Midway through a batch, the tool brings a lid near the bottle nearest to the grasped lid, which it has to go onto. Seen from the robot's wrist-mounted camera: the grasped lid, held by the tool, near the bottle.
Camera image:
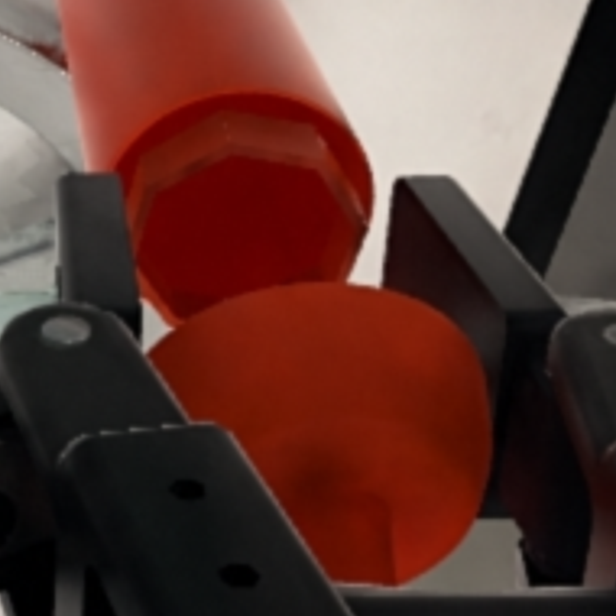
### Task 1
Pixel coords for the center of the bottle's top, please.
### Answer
(243, 246)
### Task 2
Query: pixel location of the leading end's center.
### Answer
(296, 410)
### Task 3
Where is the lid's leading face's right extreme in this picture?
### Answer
(483, 376)
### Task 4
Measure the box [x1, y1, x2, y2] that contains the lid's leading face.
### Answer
[114, 279, 483, 521]
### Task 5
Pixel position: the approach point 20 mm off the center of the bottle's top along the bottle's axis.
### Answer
(268, 355)
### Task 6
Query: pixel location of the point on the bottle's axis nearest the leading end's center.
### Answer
(291, 450)
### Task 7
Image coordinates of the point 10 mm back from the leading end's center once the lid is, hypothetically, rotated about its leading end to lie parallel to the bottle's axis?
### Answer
(315, 484)
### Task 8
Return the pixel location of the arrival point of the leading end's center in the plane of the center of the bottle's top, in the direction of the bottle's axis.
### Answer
(247, 210)
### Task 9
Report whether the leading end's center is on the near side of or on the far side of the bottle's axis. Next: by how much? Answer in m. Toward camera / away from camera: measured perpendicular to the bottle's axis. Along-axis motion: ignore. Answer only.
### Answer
0.0050 m to the near side
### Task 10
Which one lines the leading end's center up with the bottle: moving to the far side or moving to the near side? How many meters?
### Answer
0.0050 m to the far side
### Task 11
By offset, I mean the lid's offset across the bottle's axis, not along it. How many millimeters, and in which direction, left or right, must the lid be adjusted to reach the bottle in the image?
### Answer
1.4 mm, left
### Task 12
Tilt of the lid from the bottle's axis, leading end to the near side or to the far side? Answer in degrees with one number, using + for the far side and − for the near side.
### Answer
-8
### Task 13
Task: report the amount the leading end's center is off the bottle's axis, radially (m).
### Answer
0.0052
